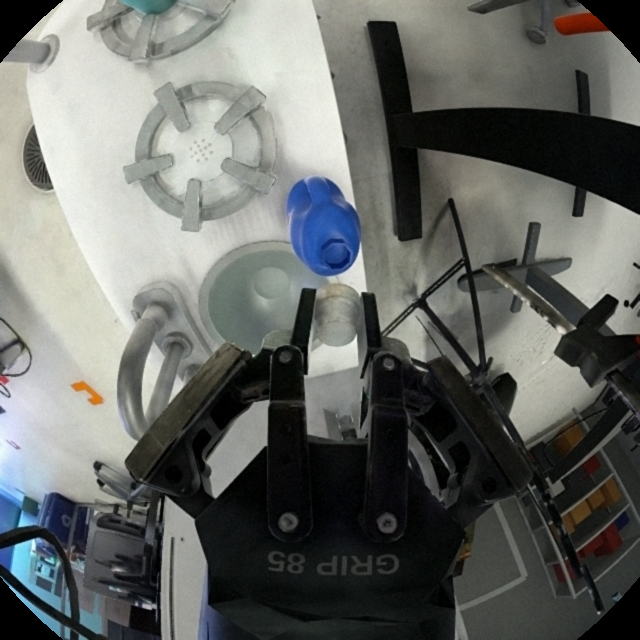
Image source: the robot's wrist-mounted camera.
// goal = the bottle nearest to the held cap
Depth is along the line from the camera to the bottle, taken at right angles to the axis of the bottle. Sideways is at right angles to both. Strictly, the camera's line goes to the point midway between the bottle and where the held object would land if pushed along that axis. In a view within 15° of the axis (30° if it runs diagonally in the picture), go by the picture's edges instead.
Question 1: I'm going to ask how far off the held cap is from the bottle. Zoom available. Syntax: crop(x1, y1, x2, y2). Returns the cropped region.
crop(260, 210, 420, 370)
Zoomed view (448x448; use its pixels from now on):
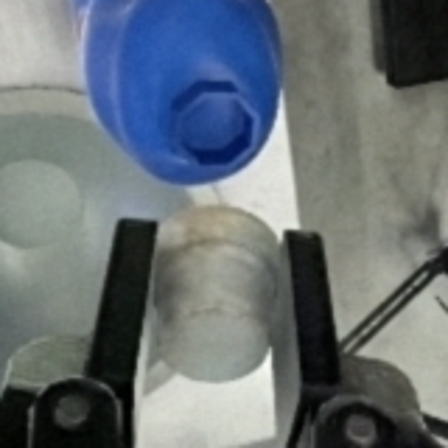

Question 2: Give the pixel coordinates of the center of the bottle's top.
(217, 132)

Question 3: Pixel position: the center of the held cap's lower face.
(215, 255)

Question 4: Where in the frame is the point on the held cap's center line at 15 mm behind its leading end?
(213, 312)

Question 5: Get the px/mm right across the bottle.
4.6

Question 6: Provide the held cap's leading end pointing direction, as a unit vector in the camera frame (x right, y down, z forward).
[0.07, -0.70, 0.71]

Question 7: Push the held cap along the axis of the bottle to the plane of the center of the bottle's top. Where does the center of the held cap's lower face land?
(186, 176)

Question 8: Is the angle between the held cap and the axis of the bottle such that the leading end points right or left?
right

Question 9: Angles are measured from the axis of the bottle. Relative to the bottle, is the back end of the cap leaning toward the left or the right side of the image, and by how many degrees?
Toward the left side, 14 degrees

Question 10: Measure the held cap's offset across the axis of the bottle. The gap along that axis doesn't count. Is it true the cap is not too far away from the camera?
No

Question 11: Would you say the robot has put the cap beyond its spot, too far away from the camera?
Yes

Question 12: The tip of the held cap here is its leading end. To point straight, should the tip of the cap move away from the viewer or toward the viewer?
away

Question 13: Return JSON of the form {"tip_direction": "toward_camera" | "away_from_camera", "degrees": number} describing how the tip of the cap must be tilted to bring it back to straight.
{"tip_direction": "away_from_camera", "degrees": 3}

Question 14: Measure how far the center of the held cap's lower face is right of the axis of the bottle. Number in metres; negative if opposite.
-0.010

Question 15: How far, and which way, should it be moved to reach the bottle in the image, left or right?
10 mm right
